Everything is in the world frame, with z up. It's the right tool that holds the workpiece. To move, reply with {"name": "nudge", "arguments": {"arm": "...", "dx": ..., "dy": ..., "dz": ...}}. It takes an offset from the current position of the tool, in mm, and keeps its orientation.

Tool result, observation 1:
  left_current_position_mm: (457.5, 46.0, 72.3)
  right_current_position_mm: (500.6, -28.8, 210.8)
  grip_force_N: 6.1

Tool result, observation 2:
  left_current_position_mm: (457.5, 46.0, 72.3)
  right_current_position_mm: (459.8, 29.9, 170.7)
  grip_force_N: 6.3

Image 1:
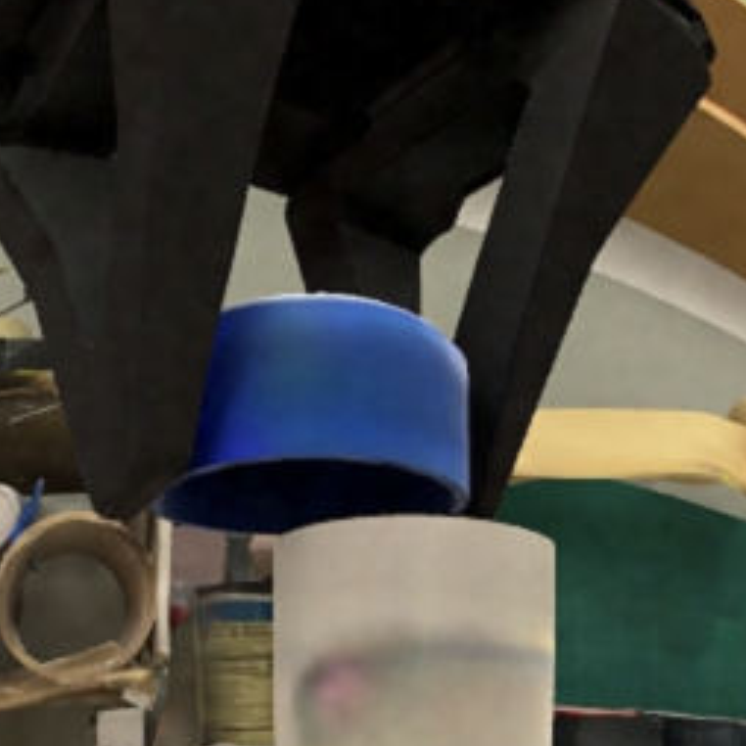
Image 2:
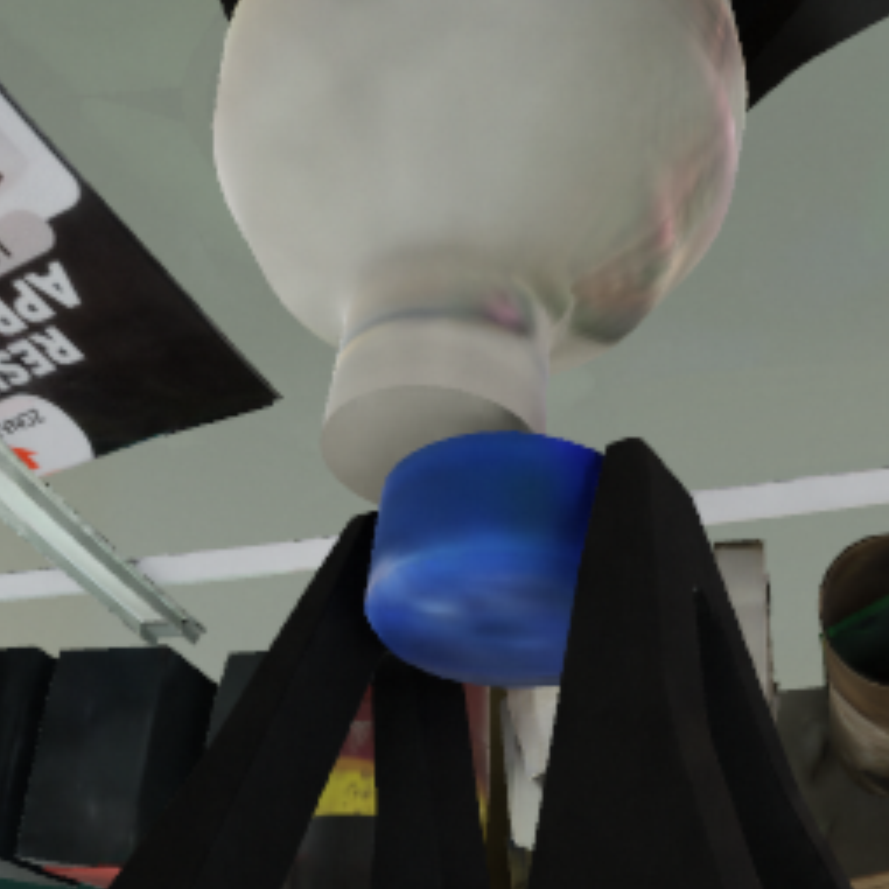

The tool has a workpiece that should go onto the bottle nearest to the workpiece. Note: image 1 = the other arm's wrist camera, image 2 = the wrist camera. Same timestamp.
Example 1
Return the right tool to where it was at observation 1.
{"name": "nudge", "arguments": {"arm": "right", "dx": 40.8, "dy": -58.7, "dz": 40.1}}
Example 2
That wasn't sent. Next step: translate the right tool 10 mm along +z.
{"name": "nudge", "arguments": {"arm": "right", "dx": 0.0, "dy": 0.0, "dz": 10.0}}
